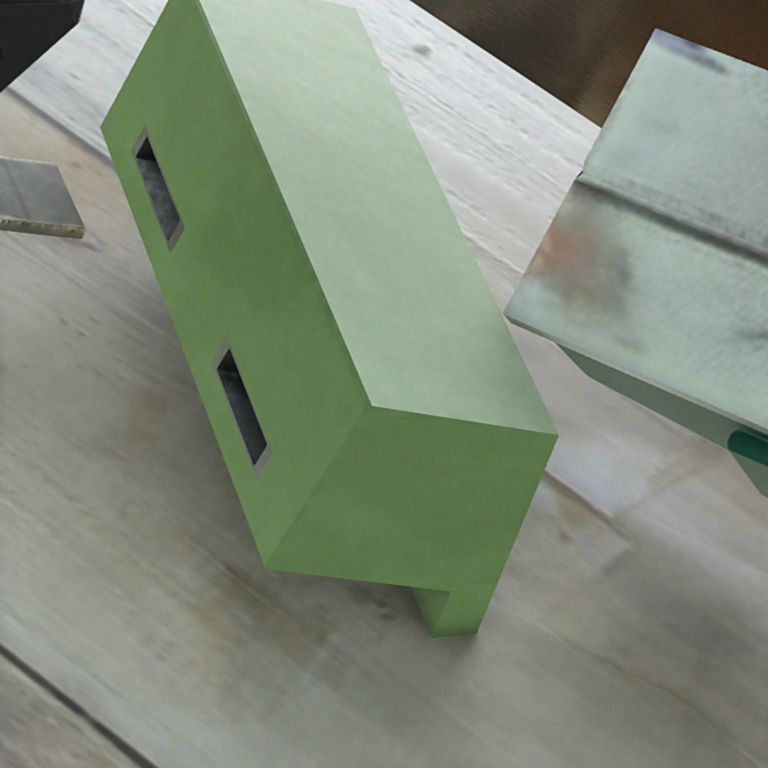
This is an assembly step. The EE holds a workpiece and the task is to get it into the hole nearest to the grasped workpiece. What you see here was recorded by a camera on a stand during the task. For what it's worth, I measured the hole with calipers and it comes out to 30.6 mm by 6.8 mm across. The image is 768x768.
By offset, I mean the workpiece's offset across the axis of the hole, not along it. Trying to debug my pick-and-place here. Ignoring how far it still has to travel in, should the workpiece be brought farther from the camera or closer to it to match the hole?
Closer
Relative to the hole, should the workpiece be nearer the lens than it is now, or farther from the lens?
Nearer
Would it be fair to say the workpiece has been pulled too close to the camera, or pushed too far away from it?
pushed
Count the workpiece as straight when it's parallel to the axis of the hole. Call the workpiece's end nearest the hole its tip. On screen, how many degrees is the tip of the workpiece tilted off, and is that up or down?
3°, up
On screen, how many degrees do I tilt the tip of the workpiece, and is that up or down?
3°, down
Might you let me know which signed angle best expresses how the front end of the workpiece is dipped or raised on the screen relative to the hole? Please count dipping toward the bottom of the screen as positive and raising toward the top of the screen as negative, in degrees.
-3°
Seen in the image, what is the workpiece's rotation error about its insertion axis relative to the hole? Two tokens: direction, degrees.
anticlockwise 6
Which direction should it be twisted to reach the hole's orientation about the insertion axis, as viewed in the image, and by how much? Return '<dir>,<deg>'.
clockwise,6
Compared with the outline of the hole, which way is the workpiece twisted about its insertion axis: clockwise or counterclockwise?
It's twisted counterclockwise.
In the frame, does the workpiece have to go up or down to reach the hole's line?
It has to go up in the frame.
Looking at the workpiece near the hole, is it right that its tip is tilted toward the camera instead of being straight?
Yes
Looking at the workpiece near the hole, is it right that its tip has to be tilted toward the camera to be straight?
No
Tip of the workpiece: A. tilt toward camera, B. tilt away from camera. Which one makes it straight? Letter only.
B
